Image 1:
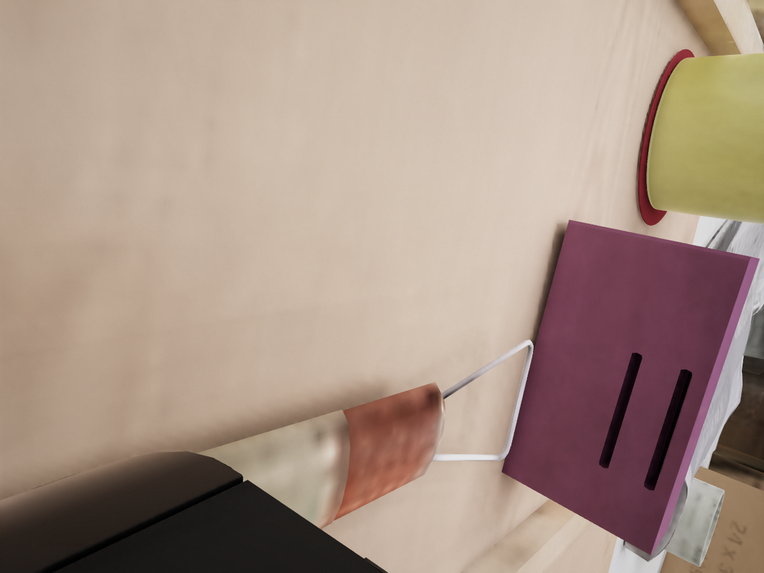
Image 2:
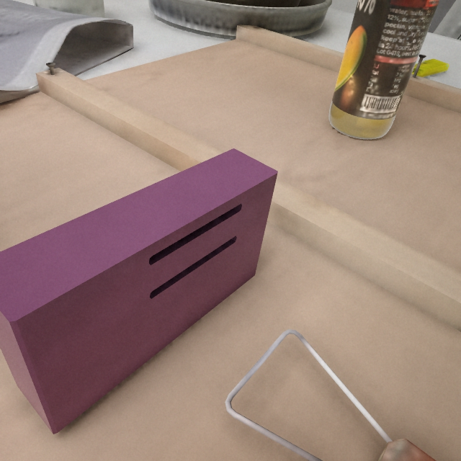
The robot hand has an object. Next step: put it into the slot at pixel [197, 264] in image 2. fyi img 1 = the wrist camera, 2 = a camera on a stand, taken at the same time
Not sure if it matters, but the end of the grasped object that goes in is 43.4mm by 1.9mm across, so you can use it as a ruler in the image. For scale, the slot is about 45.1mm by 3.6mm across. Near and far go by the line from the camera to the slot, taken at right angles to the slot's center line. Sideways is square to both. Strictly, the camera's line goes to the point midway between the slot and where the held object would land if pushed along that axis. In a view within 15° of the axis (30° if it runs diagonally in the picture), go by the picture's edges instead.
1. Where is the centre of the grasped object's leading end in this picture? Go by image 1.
(520, 398)
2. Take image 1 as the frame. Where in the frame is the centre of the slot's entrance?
(619, 411)
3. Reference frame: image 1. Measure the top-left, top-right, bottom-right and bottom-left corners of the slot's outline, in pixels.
(632, 351), (643, 354), (607, 469), (597, 465)
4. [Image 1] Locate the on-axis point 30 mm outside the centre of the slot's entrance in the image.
(591, 429)
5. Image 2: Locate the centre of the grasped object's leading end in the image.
(257, 361)
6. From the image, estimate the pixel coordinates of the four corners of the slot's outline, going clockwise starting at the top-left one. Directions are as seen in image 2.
(149, 292), (237, 234), (236, 241), (149, 300)
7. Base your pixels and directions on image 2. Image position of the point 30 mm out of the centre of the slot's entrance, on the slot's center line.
(260, 311)
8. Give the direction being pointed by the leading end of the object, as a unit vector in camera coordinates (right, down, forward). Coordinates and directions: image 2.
[-0.77, -0.48, 0.41]
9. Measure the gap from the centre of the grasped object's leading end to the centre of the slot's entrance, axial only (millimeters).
34.5
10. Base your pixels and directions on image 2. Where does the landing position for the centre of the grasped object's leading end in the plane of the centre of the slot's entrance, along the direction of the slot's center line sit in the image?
(191, 307)
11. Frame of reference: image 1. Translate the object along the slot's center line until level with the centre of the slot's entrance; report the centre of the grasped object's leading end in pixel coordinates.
(560, 383)
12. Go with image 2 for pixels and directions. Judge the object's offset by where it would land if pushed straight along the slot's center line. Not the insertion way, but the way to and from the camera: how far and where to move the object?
18.6 mm closer to the camera
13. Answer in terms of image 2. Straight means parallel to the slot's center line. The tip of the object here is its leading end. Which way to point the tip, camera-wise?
Away from the camera.
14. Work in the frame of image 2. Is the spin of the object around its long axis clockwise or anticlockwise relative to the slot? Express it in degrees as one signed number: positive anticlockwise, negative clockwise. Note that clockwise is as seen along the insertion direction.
1
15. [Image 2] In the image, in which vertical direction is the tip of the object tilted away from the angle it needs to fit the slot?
Down
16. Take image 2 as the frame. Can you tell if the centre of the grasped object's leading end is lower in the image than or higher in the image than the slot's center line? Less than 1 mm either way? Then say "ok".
Lower
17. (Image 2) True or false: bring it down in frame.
False
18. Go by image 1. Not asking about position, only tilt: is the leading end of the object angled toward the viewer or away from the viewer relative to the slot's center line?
Toward
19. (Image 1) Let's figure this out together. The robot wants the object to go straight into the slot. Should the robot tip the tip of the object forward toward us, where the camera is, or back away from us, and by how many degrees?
Back away from us, 3 degrees.
